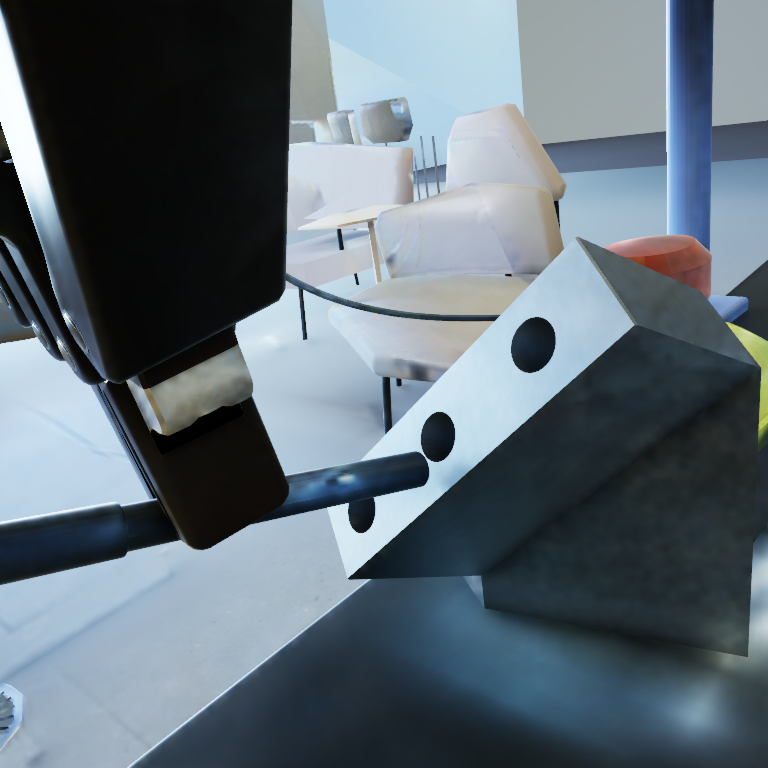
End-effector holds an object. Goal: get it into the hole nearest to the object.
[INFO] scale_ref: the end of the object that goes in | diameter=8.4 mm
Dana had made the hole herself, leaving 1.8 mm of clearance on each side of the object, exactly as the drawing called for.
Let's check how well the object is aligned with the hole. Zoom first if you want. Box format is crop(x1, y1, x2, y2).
crop(310, 390, 500, 580)
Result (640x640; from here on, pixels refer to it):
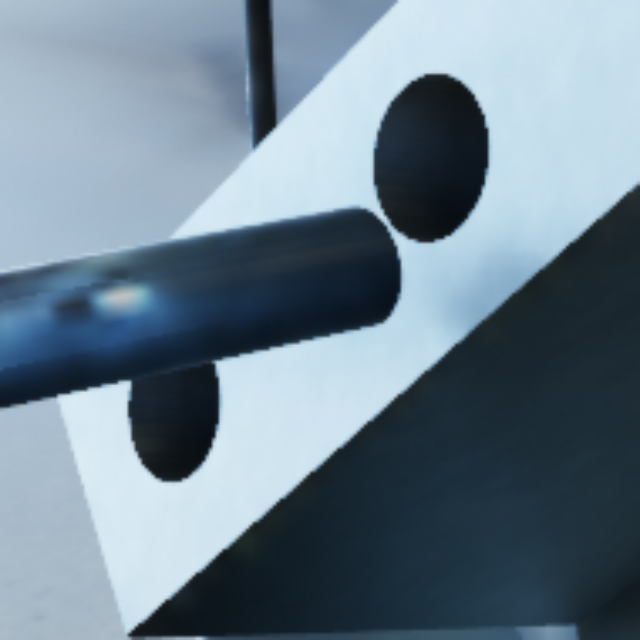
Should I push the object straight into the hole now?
Not yet. Swing the object's rear end 13 degrees toward the top of the picture and 3 degrees to the near side, pivoting on its leading end. Shift the object 8.0 mm toward the top of the picture. Then push it straight in.
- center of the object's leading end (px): (366,265)
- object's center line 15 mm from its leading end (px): (188,301)
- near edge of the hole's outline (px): (489,162)
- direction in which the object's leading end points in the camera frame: [0.81, -0.09, 0.58]
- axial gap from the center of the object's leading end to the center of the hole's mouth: 4.4 mm
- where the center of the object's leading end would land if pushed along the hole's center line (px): (412,269)
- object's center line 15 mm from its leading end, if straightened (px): (195,249)
